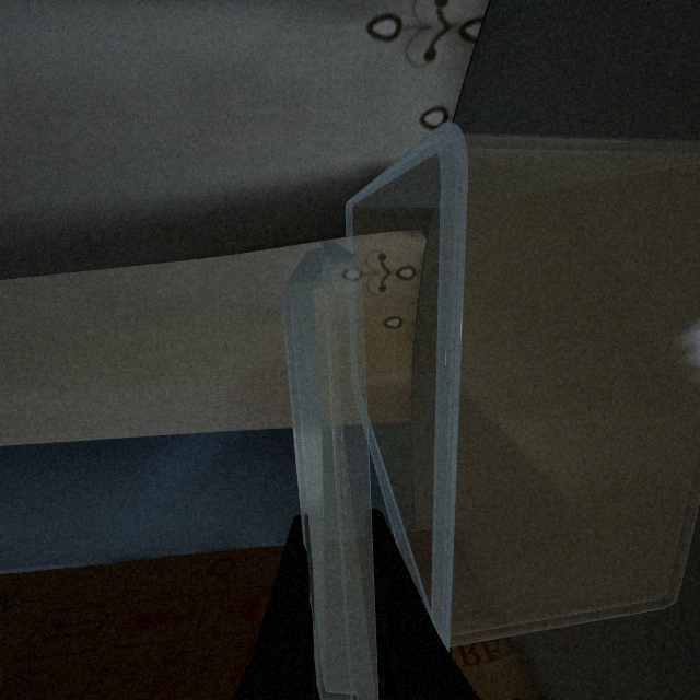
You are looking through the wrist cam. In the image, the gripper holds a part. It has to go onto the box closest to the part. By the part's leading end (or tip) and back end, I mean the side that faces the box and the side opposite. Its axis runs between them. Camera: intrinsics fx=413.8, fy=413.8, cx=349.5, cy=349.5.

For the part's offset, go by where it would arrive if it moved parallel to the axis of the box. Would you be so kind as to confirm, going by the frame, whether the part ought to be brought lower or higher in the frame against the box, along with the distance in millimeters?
Higher, 19.0 mm
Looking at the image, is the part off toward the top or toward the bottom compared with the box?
It's off toward the bottom of the image.
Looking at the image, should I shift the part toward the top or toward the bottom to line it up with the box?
Shift it toward the top of the image.
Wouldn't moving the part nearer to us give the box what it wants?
Yes
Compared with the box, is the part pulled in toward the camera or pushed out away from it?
Pushed out
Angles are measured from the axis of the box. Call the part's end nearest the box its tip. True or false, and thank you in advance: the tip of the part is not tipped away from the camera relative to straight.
True
